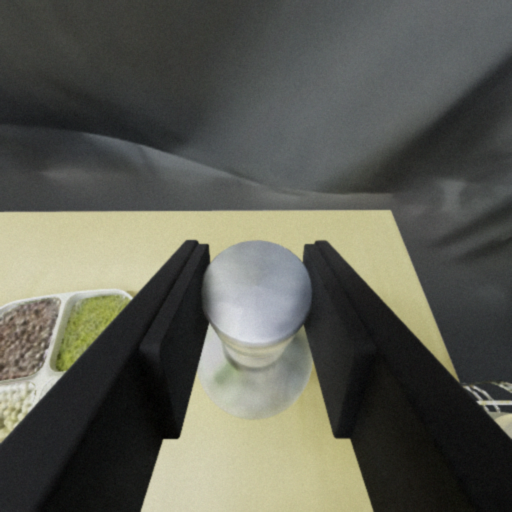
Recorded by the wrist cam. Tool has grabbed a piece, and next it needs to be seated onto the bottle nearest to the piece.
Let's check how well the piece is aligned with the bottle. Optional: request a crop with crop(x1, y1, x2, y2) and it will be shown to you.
crop(170, 240, 310, 380)
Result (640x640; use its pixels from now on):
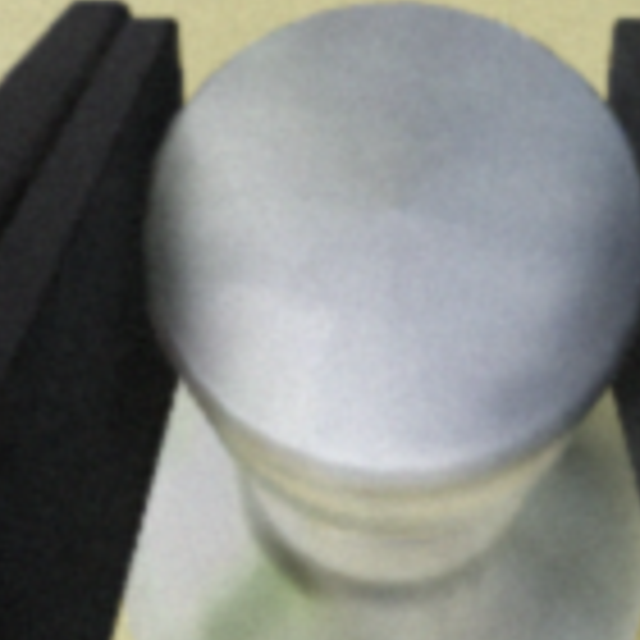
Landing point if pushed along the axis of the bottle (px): (392, 346)
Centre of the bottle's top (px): (395, 350)
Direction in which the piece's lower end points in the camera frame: [-0.01, 0.49, 0.87]
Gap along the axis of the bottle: 4.5 mm
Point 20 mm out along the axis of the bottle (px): (402, 248)
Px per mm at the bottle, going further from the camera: 13.0
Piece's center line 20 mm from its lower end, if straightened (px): (400, 212)
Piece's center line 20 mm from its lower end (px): (397, 224)
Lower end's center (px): (394, 327)
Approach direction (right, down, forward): [-0.02, 0.52, 0.85]
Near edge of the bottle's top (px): (383, 543)
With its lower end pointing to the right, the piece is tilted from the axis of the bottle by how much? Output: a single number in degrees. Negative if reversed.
0
